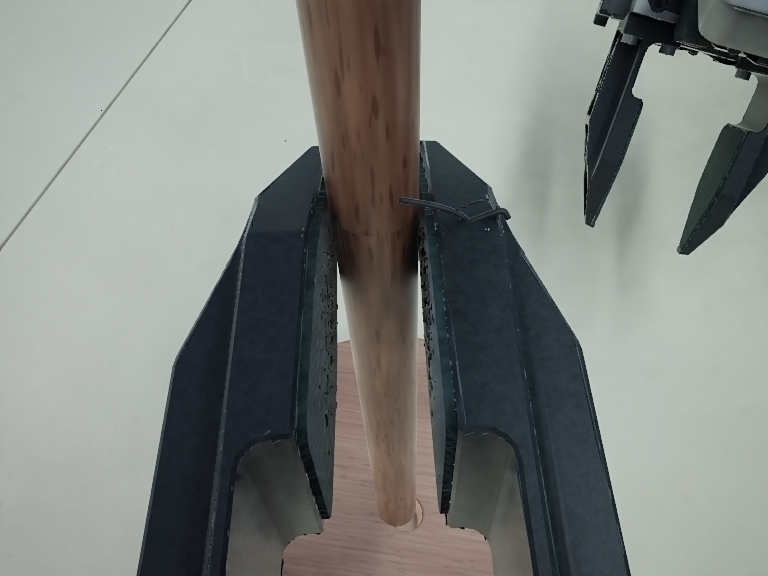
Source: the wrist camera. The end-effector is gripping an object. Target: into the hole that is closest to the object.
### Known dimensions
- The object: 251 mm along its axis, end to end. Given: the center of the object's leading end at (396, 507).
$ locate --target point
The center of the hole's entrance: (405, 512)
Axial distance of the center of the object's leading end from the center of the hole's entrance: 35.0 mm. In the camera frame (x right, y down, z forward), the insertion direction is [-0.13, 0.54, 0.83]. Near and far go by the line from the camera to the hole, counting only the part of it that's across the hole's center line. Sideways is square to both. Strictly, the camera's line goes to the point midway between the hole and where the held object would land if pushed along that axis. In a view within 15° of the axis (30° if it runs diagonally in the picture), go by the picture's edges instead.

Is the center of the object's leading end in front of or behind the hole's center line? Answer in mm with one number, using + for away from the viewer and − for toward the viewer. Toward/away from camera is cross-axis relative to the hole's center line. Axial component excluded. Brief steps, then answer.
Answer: Lower end at (396, 507), hole at (405, 512)
Gap along the axis ≈ 35.0 mm
Pushed straight in, it lands at (382, 536)
Its miss has a component of 32.4 px toward the viewer
Scale that way ≈ 2.82 px/mm
Offset = 32.4 / 2.82 = 11.5 mm
=> -11.5

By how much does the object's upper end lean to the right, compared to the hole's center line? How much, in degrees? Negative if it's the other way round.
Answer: -7

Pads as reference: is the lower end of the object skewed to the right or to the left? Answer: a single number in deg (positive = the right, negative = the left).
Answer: 0

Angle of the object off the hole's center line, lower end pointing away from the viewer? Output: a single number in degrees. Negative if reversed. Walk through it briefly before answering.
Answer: Lower end at (396, 507)
50 mm back along its center line: (392, 454)
If it were straight, that would be at (424, 449)
The difference has a component of 18.6 px toward the viewer
At about 3.75 px/mm, that's 18.6 / 3.75 = 5.0 mm
Its upper end leans asin(5.0 / 50) = 6° that way, so its lower end points away from the viewer
=> +6
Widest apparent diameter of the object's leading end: 39 px
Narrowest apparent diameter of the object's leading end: 38 px
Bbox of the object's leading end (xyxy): [377, 487, 415, 527]
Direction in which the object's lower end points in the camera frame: [0.03, 0.52, 0.85]
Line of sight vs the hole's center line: 18°
